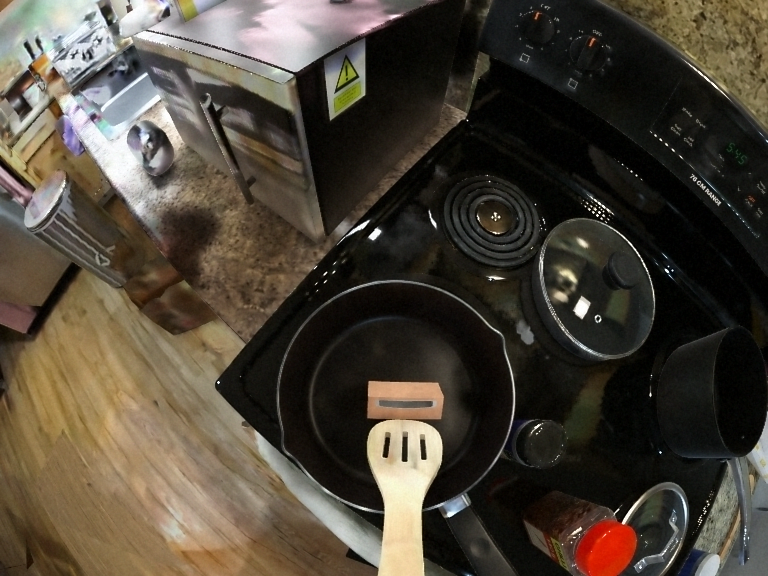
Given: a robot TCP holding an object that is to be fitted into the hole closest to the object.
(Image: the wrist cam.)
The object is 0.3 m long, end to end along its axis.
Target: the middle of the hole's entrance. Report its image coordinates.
[406, 404]
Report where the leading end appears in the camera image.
[405, 422]
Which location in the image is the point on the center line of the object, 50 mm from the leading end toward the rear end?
[405, 450]
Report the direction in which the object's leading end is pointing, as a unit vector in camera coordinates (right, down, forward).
[0.07, -0.06, 1.00]
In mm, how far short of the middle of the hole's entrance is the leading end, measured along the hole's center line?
1 mm
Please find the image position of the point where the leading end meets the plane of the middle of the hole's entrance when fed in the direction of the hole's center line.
[405, 421]
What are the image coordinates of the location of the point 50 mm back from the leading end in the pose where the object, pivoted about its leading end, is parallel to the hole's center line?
[411, 455]
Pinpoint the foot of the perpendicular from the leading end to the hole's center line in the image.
[406, 405]
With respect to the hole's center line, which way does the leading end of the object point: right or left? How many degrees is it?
Right, 4.3°
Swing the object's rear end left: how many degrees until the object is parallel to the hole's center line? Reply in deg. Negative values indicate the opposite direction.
-4.3
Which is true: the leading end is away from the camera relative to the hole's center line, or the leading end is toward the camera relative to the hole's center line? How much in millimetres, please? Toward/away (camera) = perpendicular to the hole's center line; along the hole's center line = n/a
Away, 17 mm
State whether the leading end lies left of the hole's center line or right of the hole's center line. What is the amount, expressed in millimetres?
Left, 3 mm
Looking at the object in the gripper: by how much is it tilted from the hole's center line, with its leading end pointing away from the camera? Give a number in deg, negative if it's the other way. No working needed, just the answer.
6.0
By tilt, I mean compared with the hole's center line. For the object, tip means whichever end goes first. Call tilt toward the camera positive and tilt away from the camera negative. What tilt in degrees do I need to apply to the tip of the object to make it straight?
+6.0°
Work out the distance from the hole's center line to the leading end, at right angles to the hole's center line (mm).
18 mm
